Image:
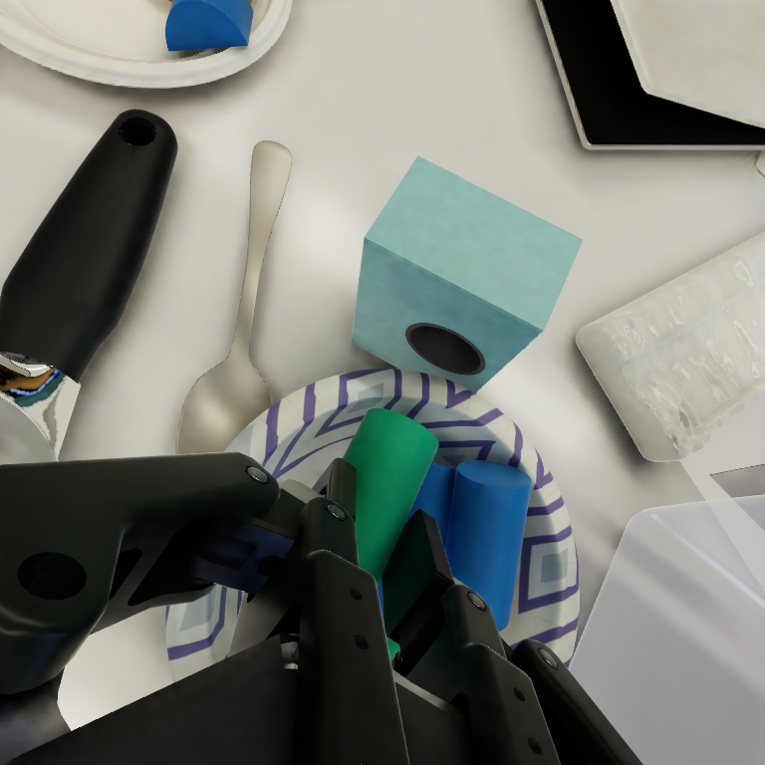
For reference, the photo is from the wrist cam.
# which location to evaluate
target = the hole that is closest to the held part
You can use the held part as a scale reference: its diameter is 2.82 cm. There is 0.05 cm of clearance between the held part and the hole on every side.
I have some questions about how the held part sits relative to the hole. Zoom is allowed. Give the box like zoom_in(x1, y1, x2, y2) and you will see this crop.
zoom_in(250, 240, 580, 570)
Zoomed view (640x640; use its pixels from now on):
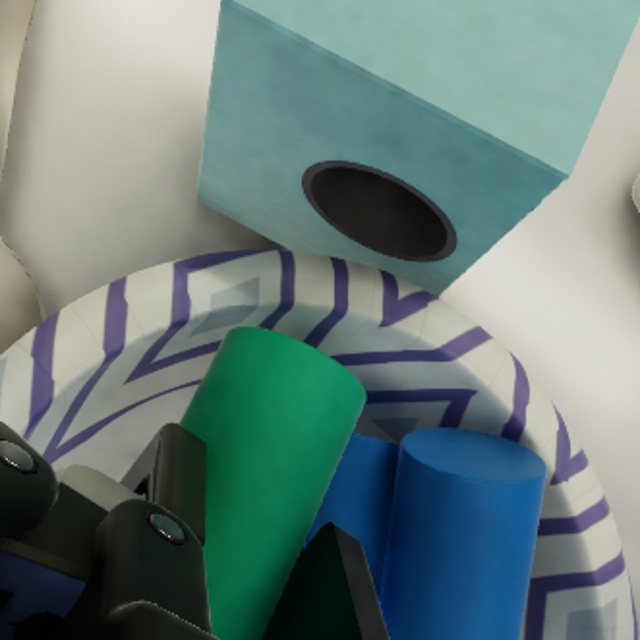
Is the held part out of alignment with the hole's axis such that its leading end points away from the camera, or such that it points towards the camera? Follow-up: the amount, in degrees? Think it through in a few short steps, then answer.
If it were straight, the held part would be seen about 75° from end-on
It's seen about 71° from end-on
Its back end leans 75 - 71 = 4° towards the camera, so its leading end points away from the camera
Answer: Away, 4°
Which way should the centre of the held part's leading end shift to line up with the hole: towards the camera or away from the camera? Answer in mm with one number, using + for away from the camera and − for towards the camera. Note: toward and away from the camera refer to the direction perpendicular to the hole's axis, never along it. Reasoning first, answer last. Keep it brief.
Leading end at x=295, y=366, hole at x=377, y=214
Gap along the axis ≈ 35.2 mm
Pushed straight in, it lands at x=375, y=213
Its miss has a component of 0.3 px away from the camera
Scale that way ≈ 2.29 px/mm
Offset = 0.3 / 2.29 = 0.1 mm
Answer: -0.1
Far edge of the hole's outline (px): x=362, y=241
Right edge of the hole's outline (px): x=444, y=247
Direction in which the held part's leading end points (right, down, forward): [0.43, -0.82, 0.39]
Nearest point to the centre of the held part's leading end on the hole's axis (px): x=297, y=367
